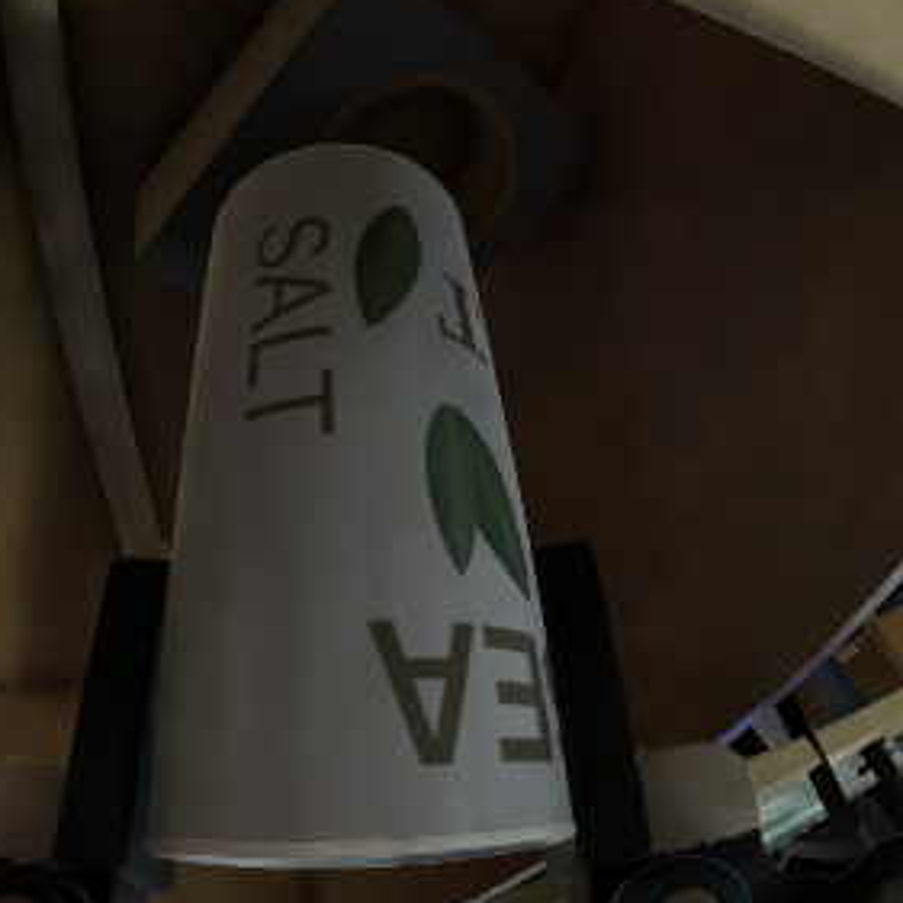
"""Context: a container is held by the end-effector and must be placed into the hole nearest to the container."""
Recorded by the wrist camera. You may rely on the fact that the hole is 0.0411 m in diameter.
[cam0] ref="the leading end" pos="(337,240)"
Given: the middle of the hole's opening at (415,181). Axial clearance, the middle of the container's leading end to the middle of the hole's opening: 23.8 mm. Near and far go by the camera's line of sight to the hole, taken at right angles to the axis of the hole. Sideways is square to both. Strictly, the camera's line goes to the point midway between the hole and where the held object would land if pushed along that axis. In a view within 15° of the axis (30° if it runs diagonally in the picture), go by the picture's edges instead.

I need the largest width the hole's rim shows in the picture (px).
205
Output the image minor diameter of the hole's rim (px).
173
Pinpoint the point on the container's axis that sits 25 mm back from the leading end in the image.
(342,357)
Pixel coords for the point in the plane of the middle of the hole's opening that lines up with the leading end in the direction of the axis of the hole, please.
(310,177)
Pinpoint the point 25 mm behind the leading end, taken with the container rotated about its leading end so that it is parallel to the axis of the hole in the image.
(378,332)
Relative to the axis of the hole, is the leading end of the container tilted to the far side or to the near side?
near side
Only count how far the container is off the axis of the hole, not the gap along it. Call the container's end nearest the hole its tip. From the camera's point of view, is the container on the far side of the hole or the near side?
The near side
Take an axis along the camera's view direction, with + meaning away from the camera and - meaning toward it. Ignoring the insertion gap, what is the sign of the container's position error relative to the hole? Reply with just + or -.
-
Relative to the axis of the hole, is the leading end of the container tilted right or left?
right
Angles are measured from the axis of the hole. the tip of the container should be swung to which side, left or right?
left
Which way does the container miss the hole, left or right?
left
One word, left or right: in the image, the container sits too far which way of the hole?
left
